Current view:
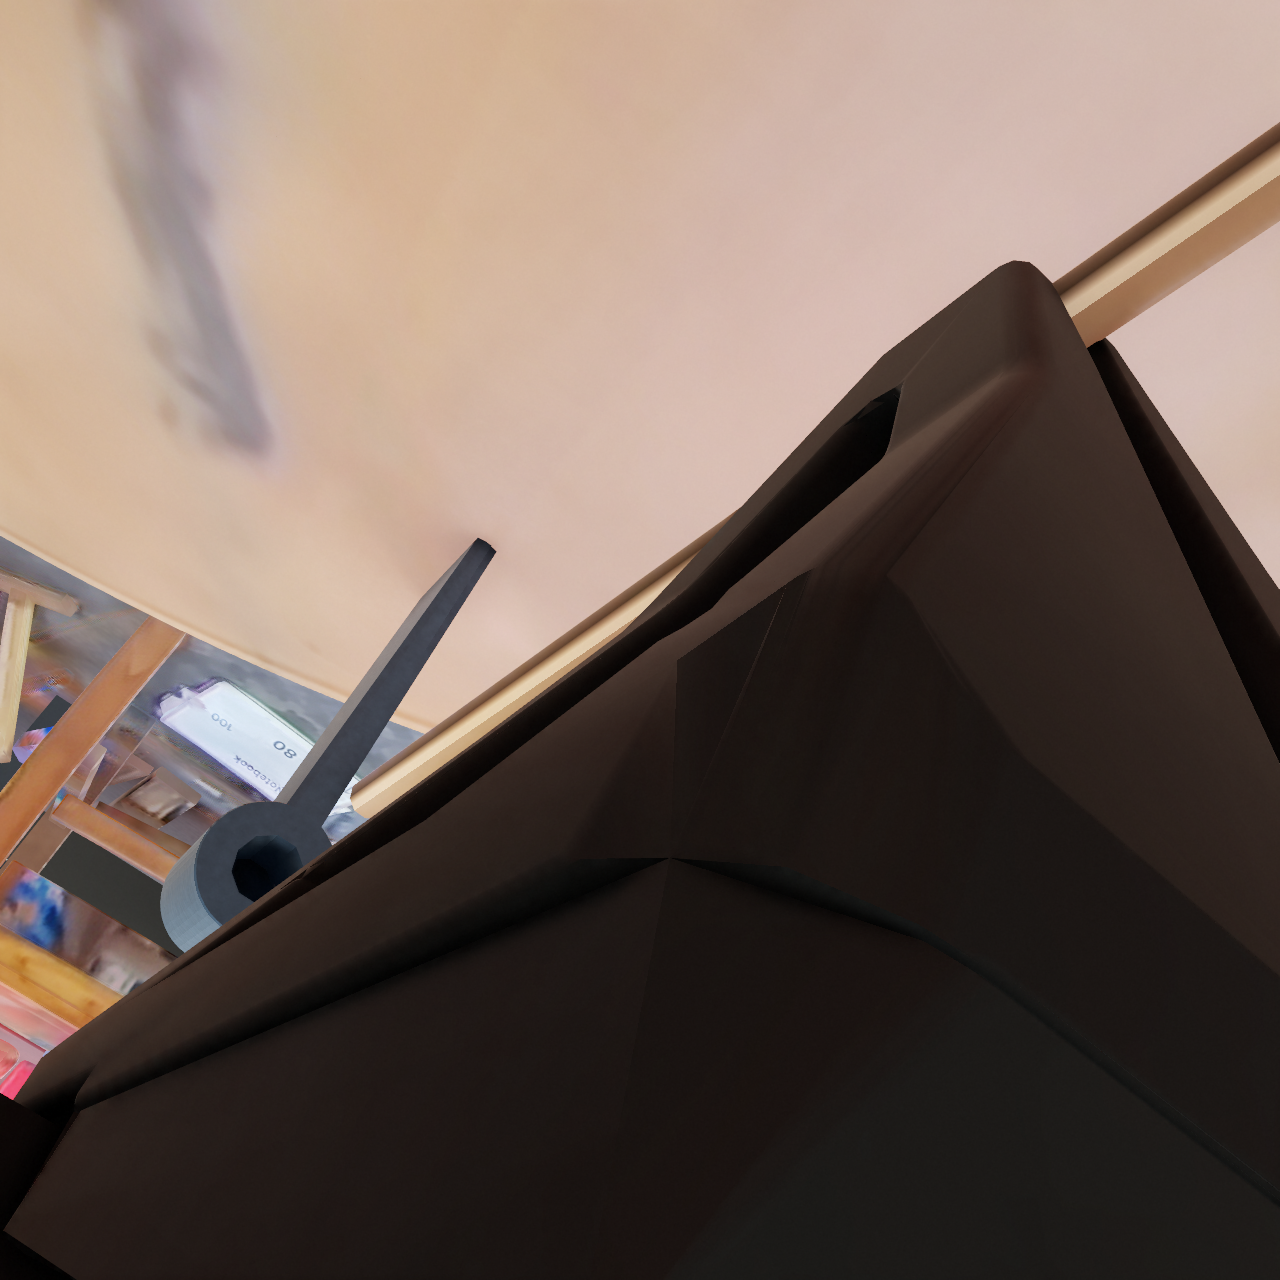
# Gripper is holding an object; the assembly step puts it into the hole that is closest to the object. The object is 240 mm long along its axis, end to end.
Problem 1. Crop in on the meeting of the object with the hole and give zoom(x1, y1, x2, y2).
zoom(130, 660, 490, 1020)
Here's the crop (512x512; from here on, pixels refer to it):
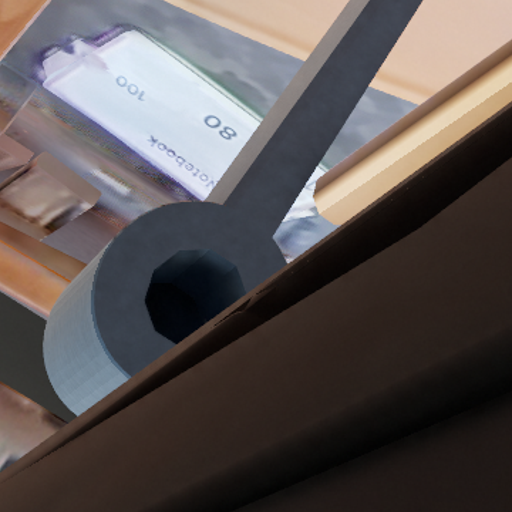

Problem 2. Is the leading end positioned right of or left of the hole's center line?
right

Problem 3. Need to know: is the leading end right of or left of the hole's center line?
right

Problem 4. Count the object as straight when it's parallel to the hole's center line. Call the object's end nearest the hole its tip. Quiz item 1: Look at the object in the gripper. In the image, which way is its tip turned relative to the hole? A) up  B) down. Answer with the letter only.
B

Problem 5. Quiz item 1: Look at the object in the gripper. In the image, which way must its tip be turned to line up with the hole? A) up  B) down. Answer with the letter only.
A

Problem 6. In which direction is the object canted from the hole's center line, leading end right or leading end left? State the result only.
left

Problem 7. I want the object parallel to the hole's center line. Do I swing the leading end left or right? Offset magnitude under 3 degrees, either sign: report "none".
right

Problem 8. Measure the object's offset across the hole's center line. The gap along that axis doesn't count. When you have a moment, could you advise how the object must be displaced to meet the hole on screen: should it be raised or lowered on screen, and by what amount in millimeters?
Lowered, 6 mm

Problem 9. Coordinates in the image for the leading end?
[336, 199]

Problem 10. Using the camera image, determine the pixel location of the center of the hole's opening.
[196, 297]

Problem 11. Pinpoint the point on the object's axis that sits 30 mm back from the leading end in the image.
[480, 100]

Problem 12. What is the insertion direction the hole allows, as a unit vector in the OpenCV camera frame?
[-0.46, 0.31, 0.83]

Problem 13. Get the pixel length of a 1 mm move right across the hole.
9.6

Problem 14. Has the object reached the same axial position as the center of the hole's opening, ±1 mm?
no

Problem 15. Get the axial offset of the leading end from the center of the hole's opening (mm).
27 mm

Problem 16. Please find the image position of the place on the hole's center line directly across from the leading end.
[259, 250]

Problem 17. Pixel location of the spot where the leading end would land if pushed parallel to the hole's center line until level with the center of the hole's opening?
[266, 251]

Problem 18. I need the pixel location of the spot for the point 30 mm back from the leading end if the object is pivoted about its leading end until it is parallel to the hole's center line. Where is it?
[439, 123]
